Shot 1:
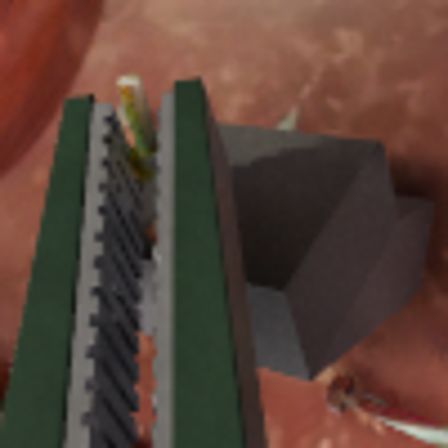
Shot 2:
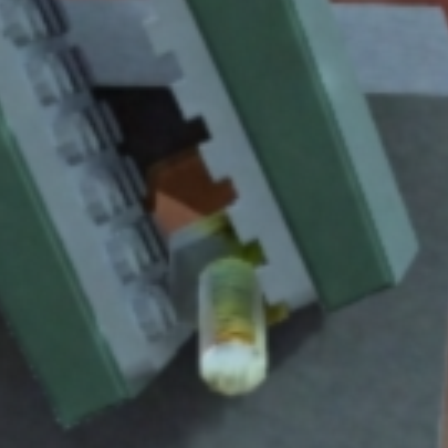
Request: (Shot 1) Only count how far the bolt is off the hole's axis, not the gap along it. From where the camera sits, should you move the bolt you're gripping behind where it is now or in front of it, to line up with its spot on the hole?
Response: Behind
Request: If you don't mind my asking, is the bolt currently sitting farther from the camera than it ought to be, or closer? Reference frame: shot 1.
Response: closer
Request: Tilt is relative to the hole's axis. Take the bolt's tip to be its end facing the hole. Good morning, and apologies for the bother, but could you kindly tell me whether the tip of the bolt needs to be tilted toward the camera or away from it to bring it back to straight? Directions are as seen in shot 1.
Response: Toward
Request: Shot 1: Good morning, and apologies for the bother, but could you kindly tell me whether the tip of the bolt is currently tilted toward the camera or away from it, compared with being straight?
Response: Away
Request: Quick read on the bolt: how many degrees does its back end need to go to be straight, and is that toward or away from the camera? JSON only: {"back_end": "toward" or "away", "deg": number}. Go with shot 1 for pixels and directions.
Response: {"back_end": "away", "deg": 2}
